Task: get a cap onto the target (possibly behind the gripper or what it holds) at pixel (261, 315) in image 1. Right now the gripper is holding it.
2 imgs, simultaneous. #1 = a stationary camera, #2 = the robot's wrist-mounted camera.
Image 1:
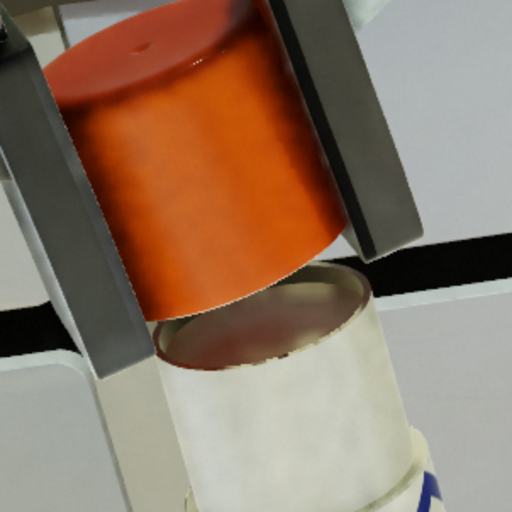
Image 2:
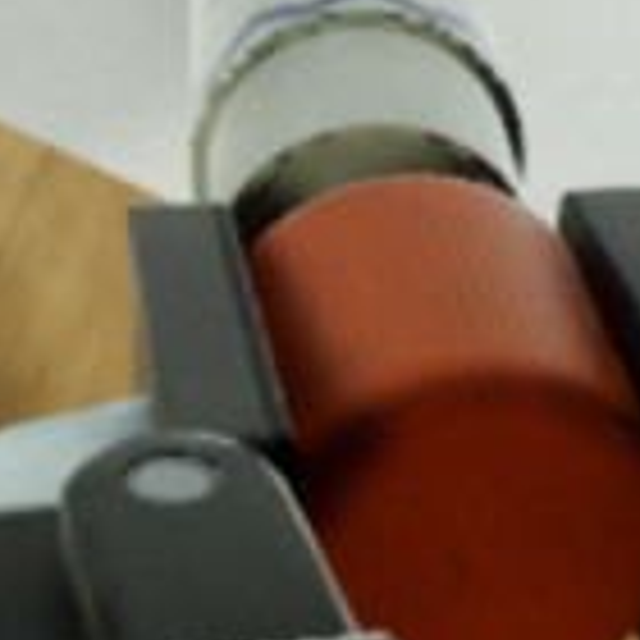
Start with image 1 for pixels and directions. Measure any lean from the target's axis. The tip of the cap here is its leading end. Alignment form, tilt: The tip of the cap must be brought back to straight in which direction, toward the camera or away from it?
The tip must be brought back 4° away from the camera.

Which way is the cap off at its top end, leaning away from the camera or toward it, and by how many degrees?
Away from the camera, 4°

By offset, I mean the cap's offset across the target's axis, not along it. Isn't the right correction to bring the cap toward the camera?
Yes

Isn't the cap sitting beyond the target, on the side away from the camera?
Yes

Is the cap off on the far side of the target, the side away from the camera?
Yes

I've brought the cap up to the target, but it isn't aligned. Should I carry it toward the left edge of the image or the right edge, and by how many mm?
The right edge, 1.6 mm

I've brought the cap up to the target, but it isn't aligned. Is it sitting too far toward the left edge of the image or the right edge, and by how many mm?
The left edge, 1.6 mm

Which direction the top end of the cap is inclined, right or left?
It is inclined to the left.

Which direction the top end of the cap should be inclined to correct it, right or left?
It should be inclined to the right.
